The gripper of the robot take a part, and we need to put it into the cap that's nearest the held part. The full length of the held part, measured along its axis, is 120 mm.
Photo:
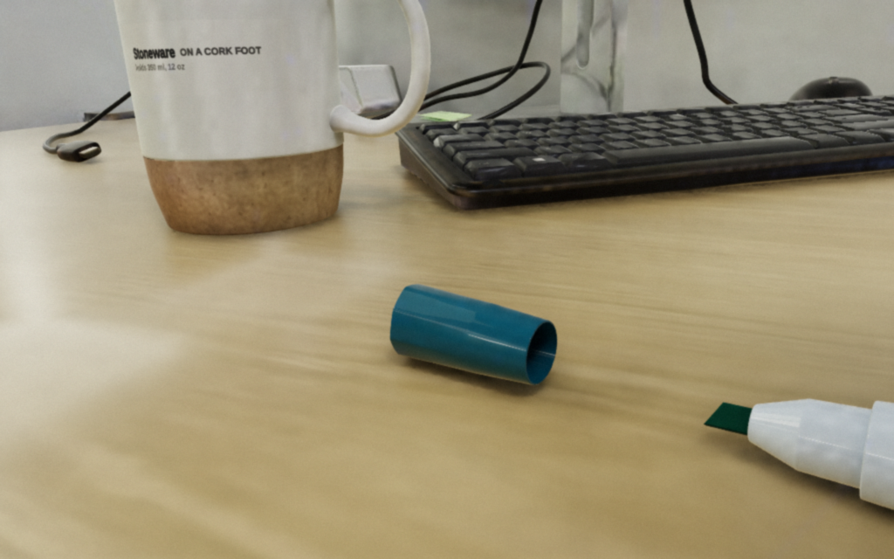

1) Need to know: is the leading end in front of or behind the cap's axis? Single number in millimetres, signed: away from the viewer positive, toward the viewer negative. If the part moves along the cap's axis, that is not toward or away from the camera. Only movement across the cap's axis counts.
1.3
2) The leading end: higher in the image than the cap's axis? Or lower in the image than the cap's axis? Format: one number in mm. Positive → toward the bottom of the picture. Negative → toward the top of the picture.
3.9
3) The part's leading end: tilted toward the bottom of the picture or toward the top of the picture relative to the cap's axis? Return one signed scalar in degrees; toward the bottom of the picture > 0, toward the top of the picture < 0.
2
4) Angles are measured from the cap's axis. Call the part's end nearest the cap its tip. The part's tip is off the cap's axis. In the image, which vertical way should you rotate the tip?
Up
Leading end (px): [706, 417]
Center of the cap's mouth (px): [541, 352]
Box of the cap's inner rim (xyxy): [526, 322, 556, 383]
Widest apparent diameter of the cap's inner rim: 62 px
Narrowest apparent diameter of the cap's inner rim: 27 px
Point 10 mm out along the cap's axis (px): [586, 364]
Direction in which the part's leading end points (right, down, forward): [-0.79, -0.11, 0.60]
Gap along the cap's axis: 33.8 mm
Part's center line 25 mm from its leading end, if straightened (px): [869, 462]
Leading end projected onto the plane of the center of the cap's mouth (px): [540, 371]
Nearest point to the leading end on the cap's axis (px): [709, 395]
